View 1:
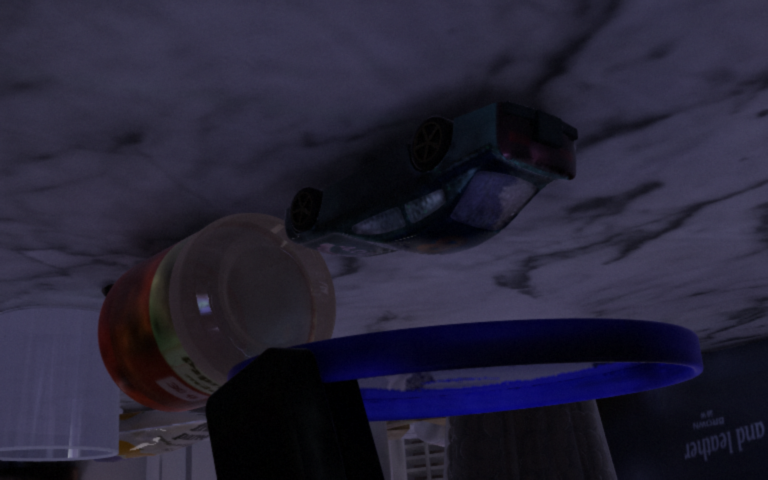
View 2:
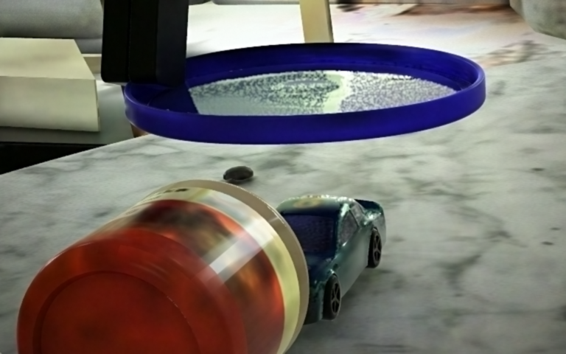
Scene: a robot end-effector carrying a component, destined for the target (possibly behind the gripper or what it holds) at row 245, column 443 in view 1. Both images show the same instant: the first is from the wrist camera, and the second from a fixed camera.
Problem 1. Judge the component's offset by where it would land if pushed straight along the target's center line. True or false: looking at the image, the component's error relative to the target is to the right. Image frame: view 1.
True
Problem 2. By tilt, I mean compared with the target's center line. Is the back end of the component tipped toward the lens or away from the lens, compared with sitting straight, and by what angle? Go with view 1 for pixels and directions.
Away from the lens, 2°
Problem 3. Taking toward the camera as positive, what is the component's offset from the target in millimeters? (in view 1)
1.5 mm
